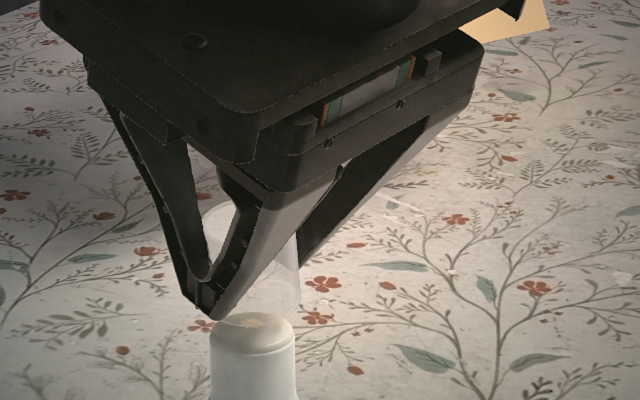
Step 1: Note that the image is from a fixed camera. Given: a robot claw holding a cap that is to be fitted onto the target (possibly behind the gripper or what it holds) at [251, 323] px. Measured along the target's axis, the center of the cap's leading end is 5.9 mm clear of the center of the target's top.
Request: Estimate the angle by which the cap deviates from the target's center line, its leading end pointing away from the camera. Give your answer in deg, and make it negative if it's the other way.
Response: 8
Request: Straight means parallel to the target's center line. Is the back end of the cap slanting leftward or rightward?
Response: It slants leftward.
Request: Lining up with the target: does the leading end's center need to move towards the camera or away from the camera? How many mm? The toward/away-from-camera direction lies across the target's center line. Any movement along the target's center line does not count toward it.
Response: towards, 2.7 mm
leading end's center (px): [253, 299]
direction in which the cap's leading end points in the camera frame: [0.04, 0.87, 0.49]
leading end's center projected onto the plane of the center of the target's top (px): [253, 318]
